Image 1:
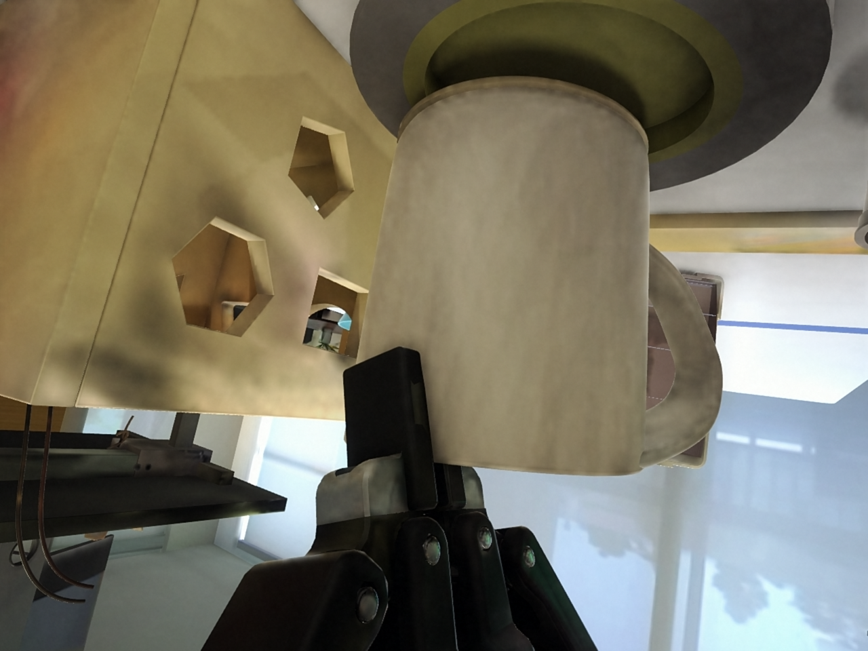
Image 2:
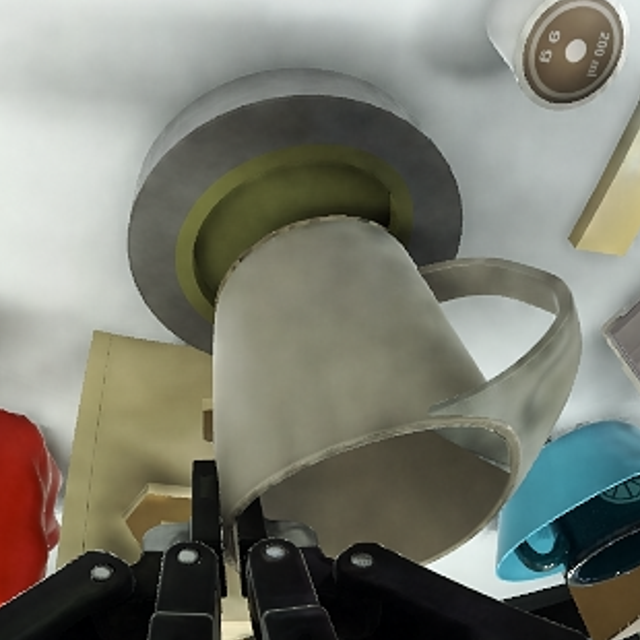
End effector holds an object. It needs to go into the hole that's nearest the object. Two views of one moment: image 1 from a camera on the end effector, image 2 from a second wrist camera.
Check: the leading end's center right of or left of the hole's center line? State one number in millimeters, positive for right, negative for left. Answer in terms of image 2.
2.0
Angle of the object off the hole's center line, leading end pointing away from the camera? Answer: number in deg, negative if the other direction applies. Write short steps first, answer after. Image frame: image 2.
If it were straight, the object would be seen about 44° from end-on
It's seen about 40° from end-on
Its rear end leans 44 - 40 = 4° closer to the camera, so its leading end points farther from the camera
Answer: 4
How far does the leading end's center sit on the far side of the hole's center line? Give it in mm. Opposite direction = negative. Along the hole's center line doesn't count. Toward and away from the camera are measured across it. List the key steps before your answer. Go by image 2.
Image 2: leading end at (316, 302), hole at (300, 255)
Image 1: leading end at (518, 153), hole at (559, 106)
Let g be the gap along the axis, d the offset away from image 2's camera, and s the offset to the right in image 2
s ≈ 2.0 mm
In image 2 it looks 20.0 mm out along the axis: 0.63 g + 0.78 d - 0.01 s = 20.0
In image 1 it looks -11.5 mm across the axis (right is positive): -0.7 d + 0.71 s = -11.5
Solving: g = 8.9 mm, d = 18.5 mm
Answer: 18.5
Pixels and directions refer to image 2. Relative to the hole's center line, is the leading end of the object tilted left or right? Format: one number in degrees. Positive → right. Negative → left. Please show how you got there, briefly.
Leading end at (316, 302)
50 mm back along its center line: (341, 394)
If it were straight, that would be at (339, 400)
The difference has a component of 2.9 px right
At about 3.01 px/mm, that's 2.9 / 3.01 = 1.0 mm
Its rear end leans asin(1.0 / 50) = 1° that way, so its leading end points left
Answer: -1
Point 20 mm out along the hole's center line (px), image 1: (550, 165)
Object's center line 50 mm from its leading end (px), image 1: (503, 292)
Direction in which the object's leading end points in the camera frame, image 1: [0.13, -0.97, 0.19]
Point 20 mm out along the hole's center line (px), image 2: (307, 288)
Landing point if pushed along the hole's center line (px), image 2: (313, 288)
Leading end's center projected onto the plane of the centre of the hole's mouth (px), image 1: (522, 129)
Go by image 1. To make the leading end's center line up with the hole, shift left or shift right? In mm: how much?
Right, 11.0 mm
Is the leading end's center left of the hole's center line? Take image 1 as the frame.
Yes
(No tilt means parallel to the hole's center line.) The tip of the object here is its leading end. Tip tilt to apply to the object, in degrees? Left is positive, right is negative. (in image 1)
-3°
